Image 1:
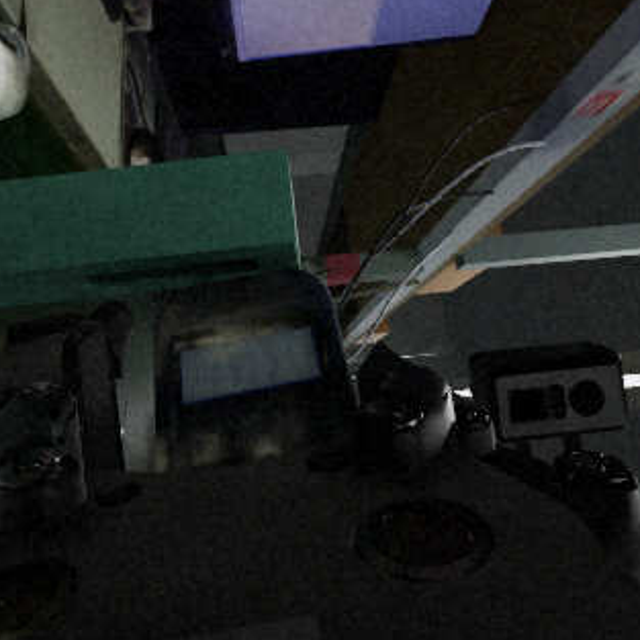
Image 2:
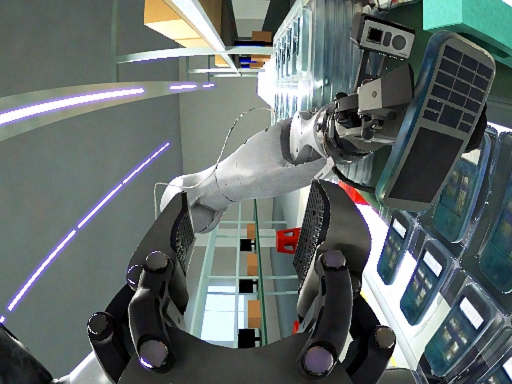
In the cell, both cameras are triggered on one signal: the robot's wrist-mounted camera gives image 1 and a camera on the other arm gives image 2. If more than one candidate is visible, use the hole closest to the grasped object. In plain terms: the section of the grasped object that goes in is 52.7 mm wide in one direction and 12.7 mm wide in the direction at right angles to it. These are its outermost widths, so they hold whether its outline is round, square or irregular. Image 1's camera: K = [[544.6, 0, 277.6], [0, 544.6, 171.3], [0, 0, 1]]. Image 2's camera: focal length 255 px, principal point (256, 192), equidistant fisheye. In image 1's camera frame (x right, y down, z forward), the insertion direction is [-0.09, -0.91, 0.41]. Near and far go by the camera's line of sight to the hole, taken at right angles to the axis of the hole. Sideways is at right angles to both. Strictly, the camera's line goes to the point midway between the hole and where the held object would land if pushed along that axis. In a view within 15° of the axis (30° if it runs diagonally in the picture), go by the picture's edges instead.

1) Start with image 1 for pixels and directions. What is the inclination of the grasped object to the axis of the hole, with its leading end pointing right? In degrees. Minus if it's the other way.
-2

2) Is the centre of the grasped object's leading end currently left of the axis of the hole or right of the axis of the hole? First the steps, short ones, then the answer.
Leading end at (239, 281), hole at (167, 274)
Gap along the axis ≈ 3.5 mm
Pushed straight in, it lands at (239, 270)
Its miss has a component of 71.4 px right
Scale that way ≈ 3.27 px/mm
Offset = 71.4 / 3.27 = 21.8 mm
Answer: right

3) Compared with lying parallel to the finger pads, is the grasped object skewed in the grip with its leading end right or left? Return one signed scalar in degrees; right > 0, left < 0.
-1

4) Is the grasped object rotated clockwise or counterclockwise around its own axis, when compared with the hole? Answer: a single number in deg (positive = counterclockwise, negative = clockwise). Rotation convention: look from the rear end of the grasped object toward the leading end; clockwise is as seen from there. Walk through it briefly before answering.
Across its leading end, its midline runs from (177, 293) to (301, 269)
Matched to the hole, that would run from (177, 293) to (301, 269)
So it's rolled about 0°
Answer: 0

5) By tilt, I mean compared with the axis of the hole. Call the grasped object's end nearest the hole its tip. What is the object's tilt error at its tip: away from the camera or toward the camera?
The tip is off by 15° away from the camera.

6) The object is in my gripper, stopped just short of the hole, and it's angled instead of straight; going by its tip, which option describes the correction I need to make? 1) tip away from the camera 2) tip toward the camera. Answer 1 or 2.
2

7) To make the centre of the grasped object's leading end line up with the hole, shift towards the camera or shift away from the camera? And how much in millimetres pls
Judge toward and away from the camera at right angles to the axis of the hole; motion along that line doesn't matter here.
1.0 mm towards
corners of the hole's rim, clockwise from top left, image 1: (67, 277), (255, 257), (261, 270), (88, 289)
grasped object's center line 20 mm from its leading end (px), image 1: (247, 343)
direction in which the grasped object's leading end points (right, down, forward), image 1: [-0.15, -0.76, 0.63]
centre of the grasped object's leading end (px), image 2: (469, 41)
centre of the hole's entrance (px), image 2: (486, 46)
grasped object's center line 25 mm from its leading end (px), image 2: (458, 78)
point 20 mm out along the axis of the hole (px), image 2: (484, 75)
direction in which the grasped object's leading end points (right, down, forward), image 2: [0.10, -0.77, -0.64]
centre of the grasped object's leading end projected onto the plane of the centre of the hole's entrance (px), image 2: (469, 35)

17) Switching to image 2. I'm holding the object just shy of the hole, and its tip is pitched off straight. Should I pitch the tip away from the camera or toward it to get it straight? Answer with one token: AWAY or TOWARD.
AWAY

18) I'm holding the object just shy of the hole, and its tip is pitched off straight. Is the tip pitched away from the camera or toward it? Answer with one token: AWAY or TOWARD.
TOWARD
